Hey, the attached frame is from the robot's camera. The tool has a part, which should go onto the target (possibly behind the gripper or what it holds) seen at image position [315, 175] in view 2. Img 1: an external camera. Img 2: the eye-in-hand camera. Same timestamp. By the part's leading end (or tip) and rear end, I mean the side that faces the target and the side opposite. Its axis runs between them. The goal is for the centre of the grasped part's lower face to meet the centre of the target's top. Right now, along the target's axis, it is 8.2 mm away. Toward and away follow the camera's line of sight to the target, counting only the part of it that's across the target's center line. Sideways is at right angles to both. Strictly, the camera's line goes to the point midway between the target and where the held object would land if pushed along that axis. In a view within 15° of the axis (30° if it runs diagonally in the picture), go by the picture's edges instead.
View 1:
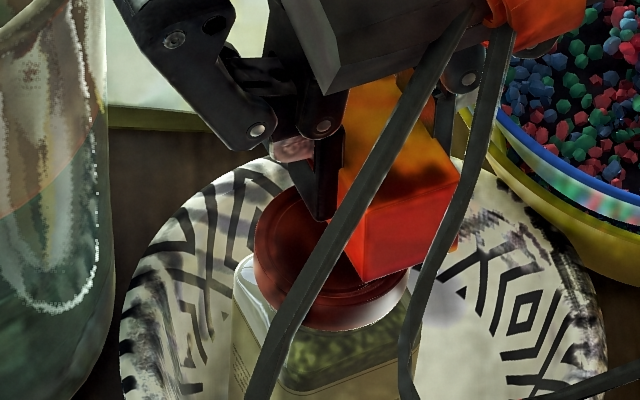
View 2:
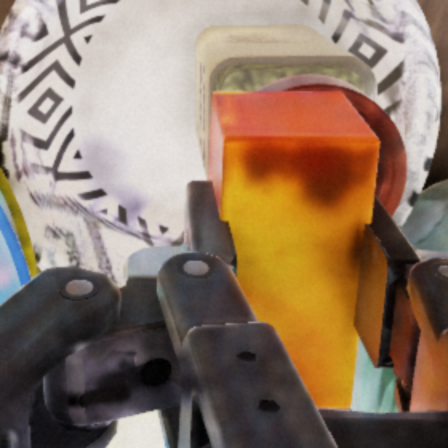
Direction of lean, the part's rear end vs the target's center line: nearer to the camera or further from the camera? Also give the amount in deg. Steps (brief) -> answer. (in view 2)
If it were straight, the part would be seen about 23° from end-on
It's seen about 28° from end-on
Its rear end leans 28 - 23 = 5° further from the camera, so its leading end points nearer to the camera
=> further, 5 deg
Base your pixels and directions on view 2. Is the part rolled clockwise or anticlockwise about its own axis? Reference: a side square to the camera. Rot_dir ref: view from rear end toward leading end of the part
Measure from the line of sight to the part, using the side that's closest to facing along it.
clockwise
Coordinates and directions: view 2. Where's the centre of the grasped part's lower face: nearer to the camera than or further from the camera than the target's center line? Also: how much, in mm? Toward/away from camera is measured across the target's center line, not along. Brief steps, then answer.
View 2: leading end at (269, 214), target at (315, 175)
View 1: leading end at (363, 191), target at (333, 240)
Let g be the gap along the axis, d the offset away from view 2's camera, and s the offset to the right in view 2
s ≈ -13.5 mm
In view 2 it looks 2.2 mm out along the axis: 0.37 g + 0.93 d + 0.09 s = 2.2
In view 1 it looks 14.3 mm out along the axis: 0.57 g + 0.43 d - 0.7 s = 14.3
Solving: g = 8.2 mm, d = 0.4 mm
=> further, 0.4 mm
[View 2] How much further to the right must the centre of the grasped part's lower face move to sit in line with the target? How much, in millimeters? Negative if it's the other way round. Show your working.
Leading end at (269, 214), target at (315, 175)
Gap along the axis ≈ 8.2 mm
Pushed straight on, it lands at (264, 202)
Its miss has a component of 57.5 px to the left
Scale that way ≈ 4.27 px/mm
Offset = 57.5 / 4.27 = 13.5 mm
=> 13.5
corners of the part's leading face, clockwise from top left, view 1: (272, 134), (364, 103), (458, 251), (363, 285)
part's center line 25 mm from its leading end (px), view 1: (366, 130)
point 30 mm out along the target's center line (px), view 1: (341, 175)
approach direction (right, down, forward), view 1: [-0.06, 0.58, 0.81]
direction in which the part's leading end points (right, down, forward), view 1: [-0.01, 0.65, 0.76]
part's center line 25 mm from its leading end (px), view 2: (288, 271)
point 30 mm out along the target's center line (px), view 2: (345, 223)
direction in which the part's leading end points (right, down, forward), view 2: [-0.01, -0.32, 0.95]
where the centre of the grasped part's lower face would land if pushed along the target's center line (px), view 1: (361, 208)
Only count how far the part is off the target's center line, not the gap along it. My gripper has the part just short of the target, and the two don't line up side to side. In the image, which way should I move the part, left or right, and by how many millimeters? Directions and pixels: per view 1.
Left, 6.5 mm
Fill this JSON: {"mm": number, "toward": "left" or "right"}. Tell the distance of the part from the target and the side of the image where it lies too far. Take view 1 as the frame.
{"mm": 6.5, "toward": "right"}
